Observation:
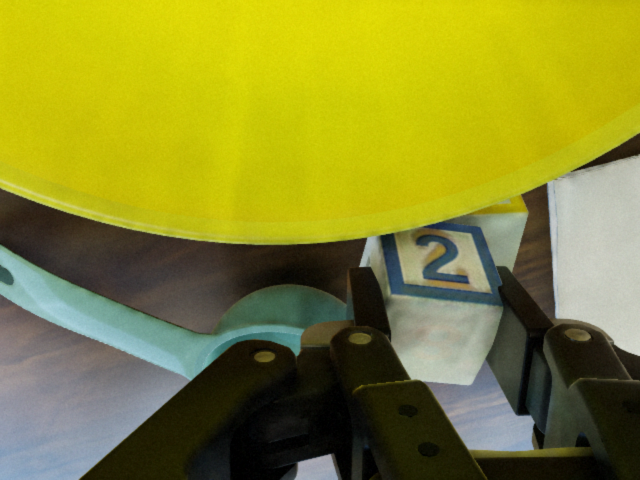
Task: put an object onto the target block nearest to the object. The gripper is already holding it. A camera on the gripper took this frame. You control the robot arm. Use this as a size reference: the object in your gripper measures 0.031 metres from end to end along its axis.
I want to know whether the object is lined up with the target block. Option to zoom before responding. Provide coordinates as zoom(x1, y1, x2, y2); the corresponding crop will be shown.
zoom(280, 100, 620, 440)
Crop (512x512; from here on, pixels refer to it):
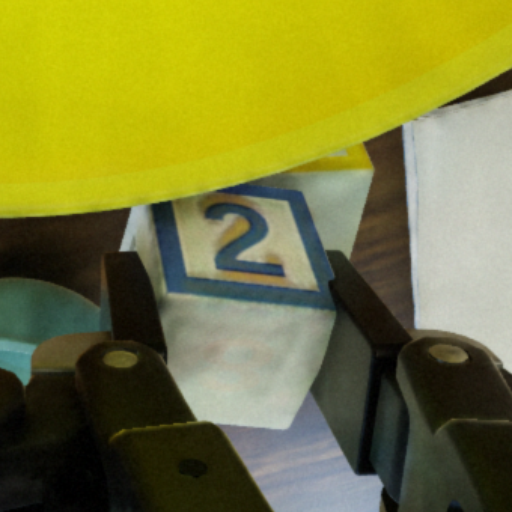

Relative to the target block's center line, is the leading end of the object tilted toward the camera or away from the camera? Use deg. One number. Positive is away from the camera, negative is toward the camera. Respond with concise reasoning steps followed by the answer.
Leading end at (201, 240)
30 mm back along its center line: (228, 365)
If it were straight, that would be at (230, 371)
The difference has a component of 5.7 px toward the camera
At about 3.73 px/mm, that's 5.7 / 3.73 = 1.5 mm
Its rear end leans asin(1.5 / 30) = 3° that way, so its leading end points away from the camera
So: 3

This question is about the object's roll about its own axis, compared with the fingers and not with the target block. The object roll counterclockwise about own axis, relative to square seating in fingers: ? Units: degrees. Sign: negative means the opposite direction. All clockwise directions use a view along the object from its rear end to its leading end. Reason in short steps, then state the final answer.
Across its leading end, its midline runs from (123, 232) to (278, 249)
Square in the fingers, that would run from (121, 241) to (281, 239)
So it's rolled about 9° clockwise
So: -9

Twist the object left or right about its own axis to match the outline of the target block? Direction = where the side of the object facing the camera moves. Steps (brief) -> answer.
Across its leading end, its midline runs from (123, 232) to (278, 249)
Matched to the target block, that would run from (121, 243) to (281, 237)
So it's rolled about 11° right
So: Left

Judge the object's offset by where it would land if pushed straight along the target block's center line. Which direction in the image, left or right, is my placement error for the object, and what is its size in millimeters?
Left, 14.8 mm

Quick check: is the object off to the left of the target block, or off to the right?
It's off to the left.

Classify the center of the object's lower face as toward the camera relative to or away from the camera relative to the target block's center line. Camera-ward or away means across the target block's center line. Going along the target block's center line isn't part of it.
Toward

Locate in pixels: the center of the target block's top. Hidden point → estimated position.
(282, 232)

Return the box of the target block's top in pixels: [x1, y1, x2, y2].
[198, 168, 377, 289]

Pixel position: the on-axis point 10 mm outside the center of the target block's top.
(294, 270)

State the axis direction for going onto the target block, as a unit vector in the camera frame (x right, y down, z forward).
[-0.05, -0.68, 0.73]

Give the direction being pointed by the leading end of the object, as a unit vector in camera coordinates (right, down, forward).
[-0.03, -0.65, 0.76]

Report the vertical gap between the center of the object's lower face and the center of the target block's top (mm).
2.4 mm

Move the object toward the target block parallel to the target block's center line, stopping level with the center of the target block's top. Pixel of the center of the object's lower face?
(199, 231)

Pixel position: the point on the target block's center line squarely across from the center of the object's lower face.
(285, 241)
